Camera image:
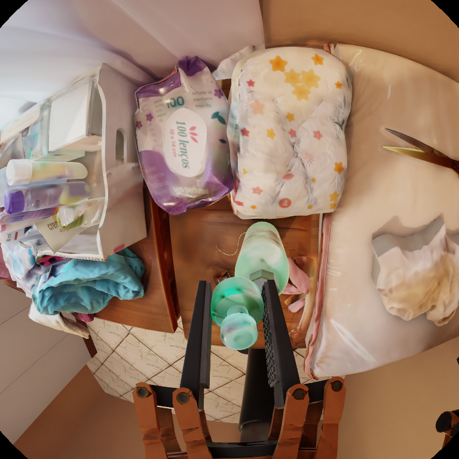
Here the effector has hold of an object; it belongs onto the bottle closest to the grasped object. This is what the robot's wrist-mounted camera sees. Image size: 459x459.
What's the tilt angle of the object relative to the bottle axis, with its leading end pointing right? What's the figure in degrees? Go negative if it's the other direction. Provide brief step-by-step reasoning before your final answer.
Leading end at x=236, y=298
30 mm back along its center line: x=238, y=325
If it were straight, that would be at x=230, y=325
The difference has a component of 8.3 px right
At about 1.79 px/mm, that's 8.3 / 1.79 = 4.6 mm
Its rear end leans asin(4.6 / 30) = 9° that way, so its leading end points left
=> -9

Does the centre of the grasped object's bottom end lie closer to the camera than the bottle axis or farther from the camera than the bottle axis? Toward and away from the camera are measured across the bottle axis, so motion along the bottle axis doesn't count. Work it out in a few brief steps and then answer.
Leading end at x=236, y=298, bottle at x=261, y=291
Gap along the axis ≈ 26.3 mm
Pushed straight on, it lands at x=240, y=281
Its miss has a component of 8.0 px closer to the camera
Scale that way ≈ 1.09 px/mm
Offset = 8.0 / 1.09 = 7.3 mm
=> closer
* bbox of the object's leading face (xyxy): [212, 276, 261, 317]
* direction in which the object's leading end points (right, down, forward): [-0.01, -0.21, 0.98]
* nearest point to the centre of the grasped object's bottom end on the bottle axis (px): x=261, y=309
